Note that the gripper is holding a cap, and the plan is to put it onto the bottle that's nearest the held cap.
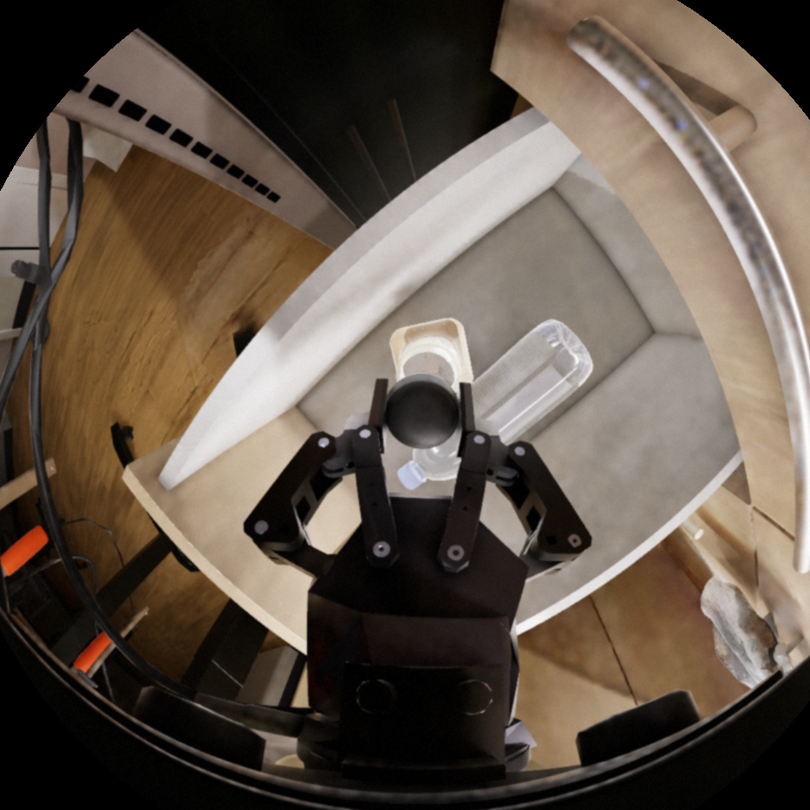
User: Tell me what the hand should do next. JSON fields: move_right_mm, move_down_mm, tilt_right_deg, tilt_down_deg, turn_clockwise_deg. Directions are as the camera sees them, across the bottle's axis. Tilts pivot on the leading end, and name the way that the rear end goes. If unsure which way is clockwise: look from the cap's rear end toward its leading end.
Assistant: {"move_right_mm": 2.7, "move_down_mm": -14.8, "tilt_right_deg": -3, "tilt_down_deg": -6, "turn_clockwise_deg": 0}
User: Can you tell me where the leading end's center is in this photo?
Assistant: [422, 406]
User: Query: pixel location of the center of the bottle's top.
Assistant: [427, 379]
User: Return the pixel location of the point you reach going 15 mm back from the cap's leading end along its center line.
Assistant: [422, 417]
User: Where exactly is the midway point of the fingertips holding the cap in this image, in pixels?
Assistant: [422, 391]
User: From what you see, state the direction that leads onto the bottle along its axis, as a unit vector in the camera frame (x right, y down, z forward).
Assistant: [0.04, -0.27, 0.96]
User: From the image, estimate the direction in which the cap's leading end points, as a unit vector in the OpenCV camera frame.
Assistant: [-0.01, -0.37, 0.93]
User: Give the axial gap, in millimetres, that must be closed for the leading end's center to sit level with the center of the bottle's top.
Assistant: Hard to tell from nearly end-on: about 0 to 18 mm. A look from the side would settle it.
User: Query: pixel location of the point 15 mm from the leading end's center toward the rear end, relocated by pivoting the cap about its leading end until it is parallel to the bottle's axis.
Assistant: [420, 414]
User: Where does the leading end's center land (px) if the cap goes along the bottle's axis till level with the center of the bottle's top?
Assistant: [422, 405]
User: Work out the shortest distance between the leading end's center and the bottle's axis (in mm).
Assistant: 15.1 mm
